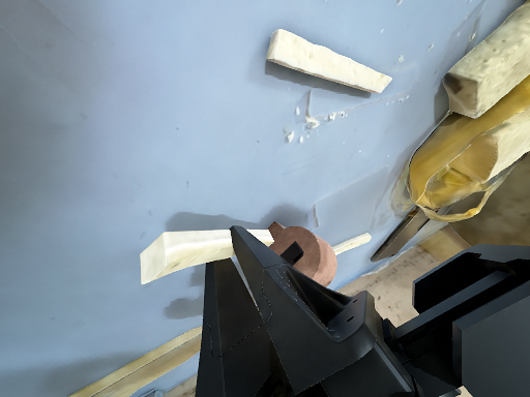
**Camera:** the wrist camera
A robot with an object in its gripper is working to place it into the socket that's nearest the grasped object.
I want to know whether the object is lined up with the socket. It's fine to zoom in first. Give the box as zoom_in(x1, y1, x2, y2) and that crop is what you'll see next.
zoom_in(190, 170, 310, 290)
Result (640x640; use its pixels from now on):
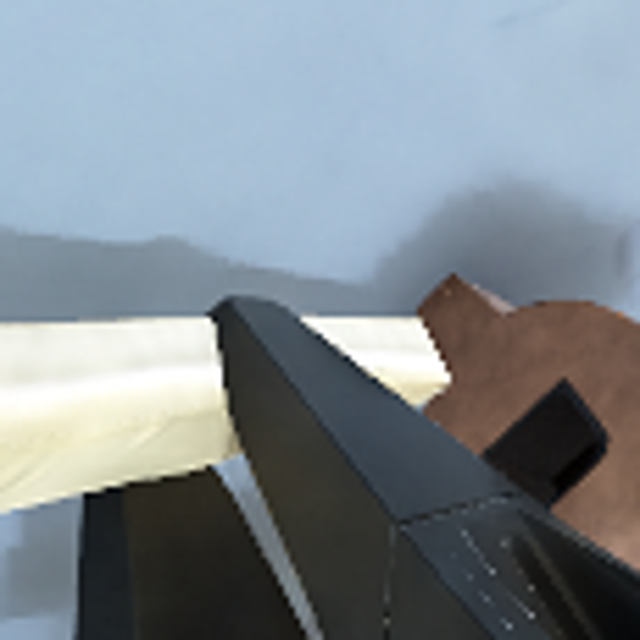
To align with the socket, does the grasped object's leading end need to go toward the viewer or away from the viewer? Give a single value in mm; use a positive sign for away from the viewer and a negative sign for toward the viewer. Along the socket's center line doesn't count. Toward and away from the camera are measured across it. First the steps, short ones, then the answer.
Leading end at (399, 375), socket at (543, 454)
Gap along the axis ≈ 35.9 mm
Pushed straight in, it lands at (519, 423)
Its miss has a component of 32.2 px away from the viewer
Scale that way ≈ 4.94 px/mm
Offset = 32.2 / 4.94 = 6.5 mm
Answer: -6.5
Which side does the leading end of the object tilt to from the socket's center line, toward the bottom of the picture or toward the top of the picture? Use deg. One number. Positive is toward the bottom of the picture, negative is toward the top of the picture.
-13
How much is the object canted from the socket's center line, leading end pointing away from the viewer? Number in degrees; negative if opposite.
17
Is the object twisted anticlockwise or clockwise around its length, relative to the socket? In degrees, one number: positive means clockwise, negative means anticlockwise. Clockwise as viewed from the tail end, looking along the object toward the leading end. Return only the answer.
12
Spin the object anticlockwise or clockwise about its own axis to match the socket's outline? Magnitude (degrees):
Anticlockwise, 12°
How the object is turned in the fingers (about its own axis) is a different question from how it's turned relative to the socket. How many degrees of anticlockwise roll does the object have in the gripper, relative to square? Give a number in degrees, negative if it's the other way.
-7
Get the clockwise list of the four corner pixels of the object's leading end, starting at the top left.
(343, 368), (421, 317), (458, 382), (377, 433)
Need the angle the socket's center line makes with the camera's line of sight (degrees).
31°
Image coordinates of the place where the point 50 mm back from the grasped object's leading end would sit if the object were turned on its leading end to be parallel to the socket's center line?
(153, 275)
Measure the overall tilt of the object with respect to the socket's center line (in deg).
21°
